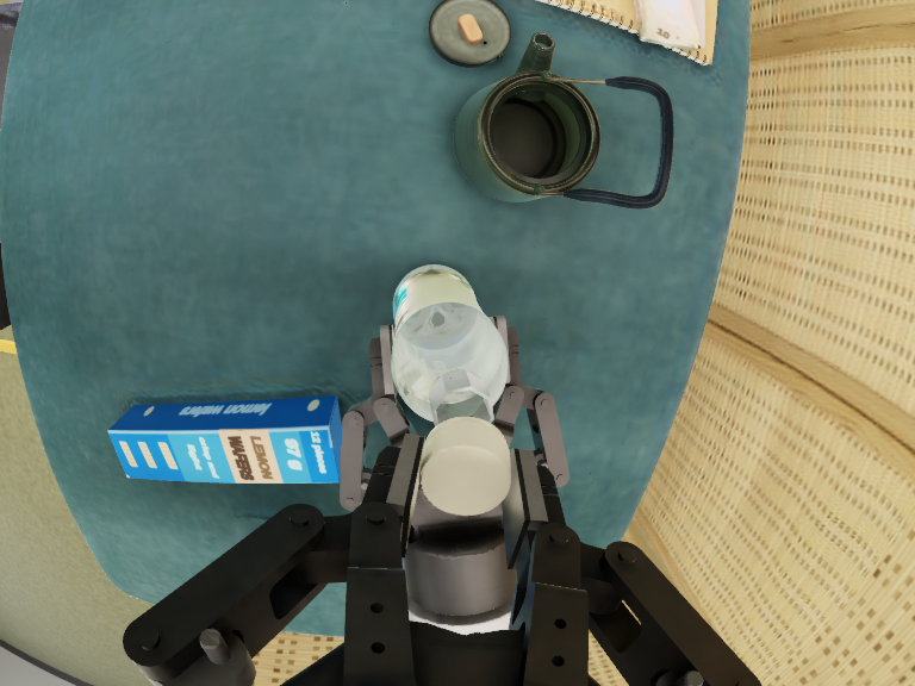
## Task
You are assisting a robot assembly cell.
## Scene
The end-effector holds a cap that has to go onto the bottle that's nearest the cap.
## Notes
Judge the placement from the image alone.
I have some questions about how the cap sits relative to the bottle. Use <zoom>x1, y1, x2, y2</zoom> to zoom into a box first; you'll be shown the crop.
<zoom>370, 360, 530, 520</zoom>
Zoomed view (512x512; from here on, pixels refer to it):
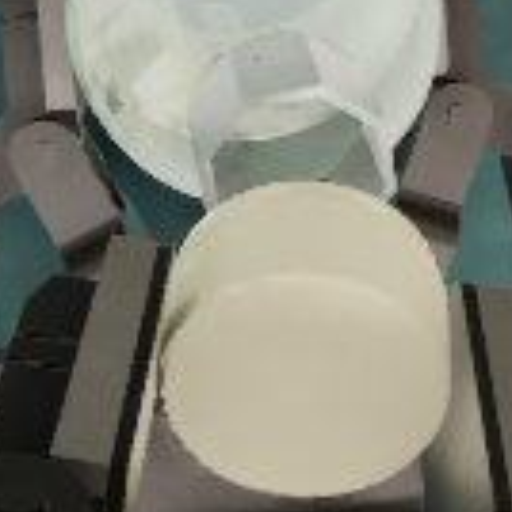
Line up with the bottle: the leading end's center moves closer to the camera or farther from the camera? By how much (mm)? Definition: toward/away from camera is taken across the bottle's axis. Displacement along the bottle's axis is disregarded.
3.5 mm closer
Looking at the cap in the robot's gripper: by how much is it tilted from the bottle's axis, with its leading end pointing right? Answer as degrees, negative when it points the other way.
9
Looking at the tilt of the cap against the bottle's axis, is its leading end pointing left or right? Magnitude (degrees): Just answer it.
9 degrees right
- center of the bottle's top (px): (297, 176)
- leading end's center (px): (305, 292)
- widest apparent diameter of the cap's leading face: 266 px
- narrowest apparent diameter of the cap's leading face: 213 px
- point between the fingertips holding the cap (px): (301, 365)
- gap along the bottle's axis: 18.9 mm
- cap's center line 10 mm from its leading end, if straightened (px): (319, 345)
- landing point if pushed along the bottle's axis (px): (283, 204)
